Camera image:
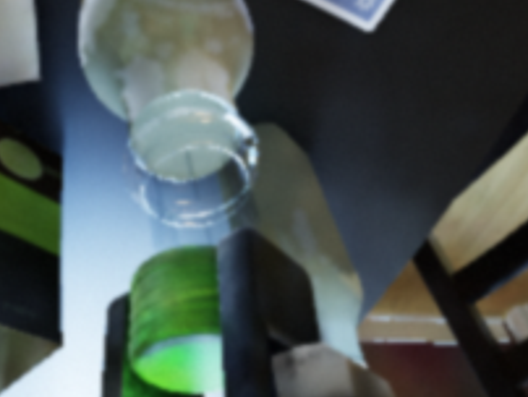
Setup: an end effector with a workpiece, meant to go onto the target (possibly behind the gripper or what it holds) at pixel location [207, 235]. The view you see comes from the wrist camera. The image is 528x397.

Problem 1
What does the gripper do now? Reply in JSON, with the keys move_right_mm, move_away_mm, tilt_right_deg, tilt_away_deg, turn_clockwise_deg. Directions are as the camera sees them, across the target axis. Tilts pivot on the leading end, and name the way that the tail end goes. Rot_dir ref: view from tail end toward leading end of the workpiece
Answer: {"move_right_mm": 3.6, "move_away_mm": -9.4, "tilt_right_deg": 7, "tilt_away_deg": -3, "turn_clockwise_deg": 0}
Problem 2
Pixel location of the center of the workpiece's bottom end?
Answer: (197, 285)
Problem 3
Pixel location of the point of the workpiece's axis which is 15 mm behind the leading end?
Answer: (200, 353)
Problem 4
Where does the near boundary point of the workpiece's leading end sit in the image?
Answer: (188, 243)
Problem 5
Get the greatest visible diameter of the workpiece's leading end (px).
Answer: 133 px
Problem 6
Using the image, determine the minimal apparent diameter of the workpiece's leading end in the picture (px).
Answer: 76 px
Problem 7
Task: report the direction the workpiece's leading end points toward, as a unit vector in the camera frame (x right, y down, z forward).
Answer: [-0.06, -0.72, 0.69]
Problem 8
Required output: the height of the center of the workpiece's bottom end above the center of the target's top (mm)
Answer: 3.5 mm
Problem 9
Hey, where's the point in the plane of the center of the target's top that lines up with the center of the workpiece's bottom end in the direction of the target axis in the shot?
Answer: (195, 271)
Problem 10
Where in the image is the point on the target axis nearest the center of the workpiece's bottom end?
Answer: (210, 249)
